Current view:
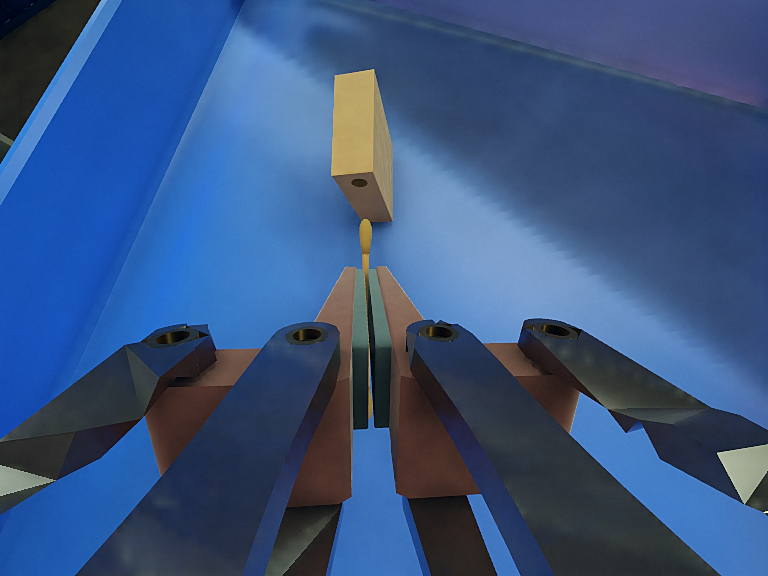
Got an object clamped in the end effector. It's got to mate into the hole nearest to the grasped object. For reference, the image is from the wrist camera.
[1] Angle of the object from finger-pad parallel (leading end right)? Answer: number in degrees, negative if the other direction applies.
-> 0
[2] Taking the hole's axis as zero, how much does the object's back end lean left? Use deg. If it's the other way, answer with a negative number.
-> -1
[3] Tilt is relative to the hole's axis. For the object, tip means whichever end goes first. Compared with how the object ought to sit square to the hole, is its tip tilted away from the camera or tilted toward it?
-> Toward it
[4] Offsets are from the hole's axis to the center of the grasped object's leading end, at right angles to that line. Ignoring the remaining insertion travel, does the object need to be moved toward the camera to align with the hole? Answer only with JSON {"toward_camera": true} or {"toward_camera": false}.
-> {"toward_camera": true}
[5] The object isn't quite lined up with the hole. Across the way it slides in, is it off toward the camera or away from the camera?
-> away
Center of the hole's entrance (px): (359,182)
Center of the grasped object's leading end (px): (365,219)
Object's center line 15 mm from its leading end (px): (365,258)
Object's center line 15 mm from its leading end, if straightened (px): (365,257)
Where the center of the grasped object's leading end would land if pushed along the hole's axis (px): (366,188)
